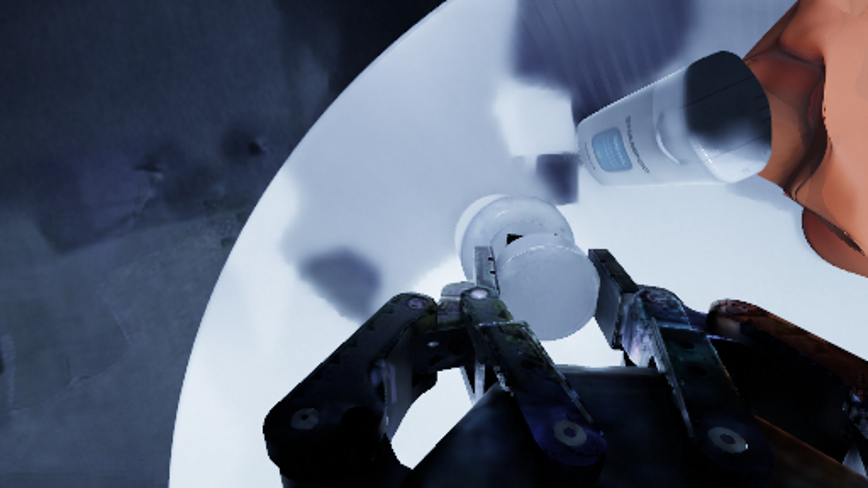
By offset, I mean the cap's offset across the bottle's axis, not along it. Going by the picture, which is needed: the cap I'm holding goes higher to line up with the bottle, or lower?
higher
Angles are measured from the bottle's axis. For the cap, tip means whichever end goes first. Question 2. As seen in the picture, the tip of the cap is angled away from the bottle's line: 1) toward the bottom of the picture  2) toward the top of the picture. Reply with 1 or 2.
2
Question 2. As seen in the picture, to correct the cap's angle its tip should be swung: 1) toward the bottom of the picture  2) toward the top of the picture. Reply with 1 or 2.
1
